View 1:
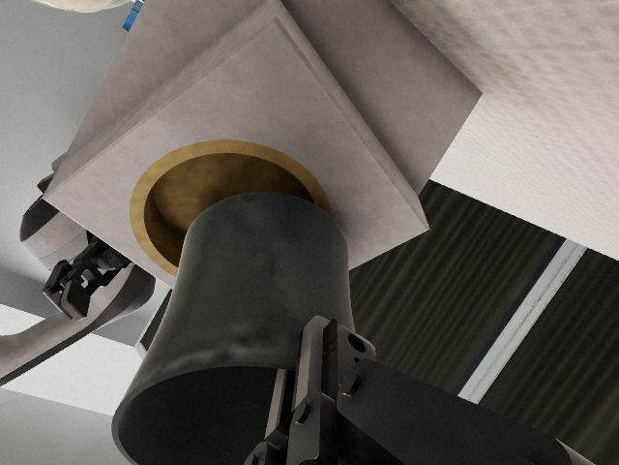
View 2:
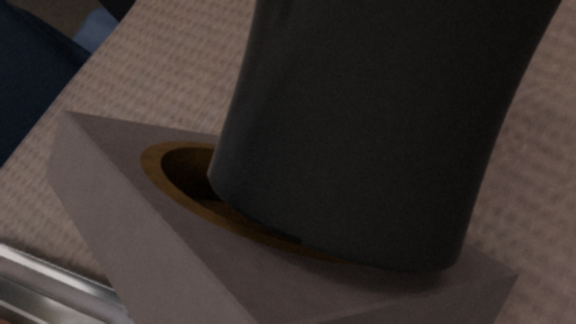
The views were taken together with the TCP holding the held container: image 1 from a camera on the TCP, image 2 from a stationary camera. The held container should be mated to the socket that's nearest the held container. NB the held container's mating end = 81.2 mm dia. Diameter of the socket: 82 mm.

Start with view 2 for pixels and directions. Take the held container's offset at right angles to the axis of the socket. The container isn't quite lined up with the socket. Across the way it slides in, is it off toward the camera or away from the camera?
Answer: toward

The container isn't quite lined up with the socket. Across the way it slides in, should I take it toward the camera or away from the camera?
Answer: away

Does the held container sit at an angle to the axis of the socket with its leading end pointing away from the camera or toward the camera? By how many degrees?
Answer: toward, 2.1°

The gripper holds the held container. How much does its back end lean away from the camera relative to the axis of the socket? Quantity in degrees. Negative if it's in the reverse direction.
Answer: 2.1

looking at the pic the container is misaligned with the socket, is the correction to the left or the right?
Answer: to the left

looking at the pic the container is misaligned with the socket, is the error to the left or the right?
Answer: to the right

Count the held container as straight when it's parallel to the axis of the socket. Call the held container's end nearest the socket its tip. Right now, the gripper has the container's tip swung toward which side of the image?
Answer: Right
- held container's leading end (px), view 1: [266, 256]
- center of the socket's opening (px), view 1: [232, 226]
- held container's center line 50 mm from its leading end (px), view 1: [262, 337]
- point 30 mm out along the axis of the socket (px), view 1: [229, 271]
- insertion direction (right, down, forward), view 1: [-0.06, -0.67, 0.74]
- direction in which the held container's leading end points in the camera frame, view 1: [-0.03, -0.64, 0.77]
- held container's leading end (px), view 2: [329, 211]
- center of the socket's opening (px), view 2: [276, 191]
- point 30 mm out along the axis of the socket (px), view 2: [305, 112]
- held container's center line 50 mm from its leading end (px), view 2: [381, 59]
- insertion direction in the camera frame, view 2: [-0.34, 0.92, 0.22]
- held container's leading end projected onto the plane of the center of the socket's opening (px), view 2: [324, 222]
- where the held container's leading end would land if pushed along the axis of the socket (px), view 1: [266, 250]

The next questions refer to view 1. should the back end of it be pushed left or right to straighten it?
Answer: right

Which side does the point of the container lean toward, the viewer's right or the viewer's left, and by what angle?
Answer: The viewer's right, 2.4°

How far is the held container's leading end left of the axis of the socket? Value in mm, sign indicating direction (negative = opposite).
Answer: -17

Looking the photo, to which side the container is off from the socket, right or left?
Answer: Right

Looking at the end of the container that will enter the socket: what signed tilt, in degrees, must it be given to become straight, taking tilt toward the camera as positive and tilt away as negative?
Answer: 2.5°
